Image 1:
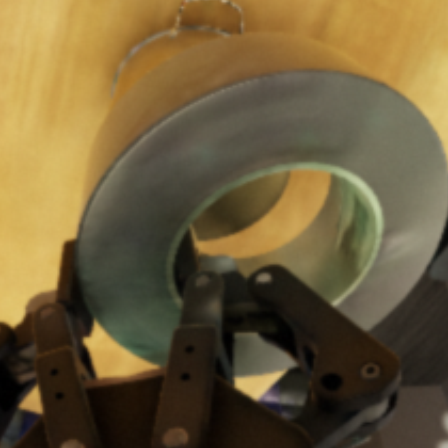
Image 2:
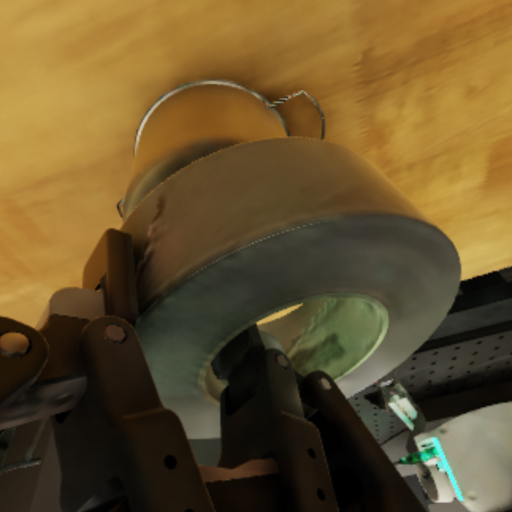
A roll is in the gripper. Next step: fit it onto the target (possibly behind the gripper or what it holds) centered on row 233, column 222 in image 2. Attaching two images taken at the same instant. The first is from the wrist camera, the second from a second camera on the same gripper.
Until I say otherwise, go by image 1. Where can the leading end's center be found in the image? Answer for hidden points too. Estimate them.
x=249, y=191

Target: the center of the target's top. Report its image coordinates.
x=193, y=175

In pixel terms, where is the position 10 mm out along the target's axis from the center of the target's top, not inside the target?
x=193, y=188

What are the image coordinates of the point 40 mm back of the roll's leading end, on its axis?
x=275, y=249

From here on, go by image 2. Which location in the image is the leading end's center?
x=261, y=279

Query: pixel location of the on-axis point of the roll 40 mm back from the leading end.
x=291, y=347

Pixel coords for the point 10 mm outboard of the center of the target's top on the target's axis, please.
x=223, y=247

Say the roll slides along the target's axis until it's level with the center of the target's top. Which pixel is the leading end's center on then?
x=257, y=257

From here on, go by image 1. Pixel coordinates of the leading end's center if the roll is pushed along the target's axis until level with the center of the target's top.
x=246, y=169

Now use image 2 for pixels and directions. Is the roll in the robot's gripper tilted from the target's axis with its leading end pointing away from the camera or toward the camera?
toward

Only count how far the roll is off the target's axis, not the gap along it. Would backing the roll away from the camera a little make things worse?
Yes

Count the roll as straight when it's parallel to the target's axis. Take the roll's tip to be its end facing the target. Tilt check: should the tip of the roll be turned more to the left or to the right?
right

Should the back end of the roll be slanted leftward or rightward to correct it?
It should be slanted leftward.

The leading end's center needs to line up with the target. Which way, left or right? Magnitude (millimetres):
left, 15.6 mm

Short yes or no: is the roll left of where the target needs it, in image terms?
No

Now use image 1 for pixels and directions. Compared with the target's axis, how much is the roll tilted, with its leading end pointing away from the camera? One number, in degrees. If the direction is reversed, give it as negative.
6

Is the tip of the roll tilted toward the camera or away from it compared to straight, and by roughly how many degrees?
Away from the camera, 6°
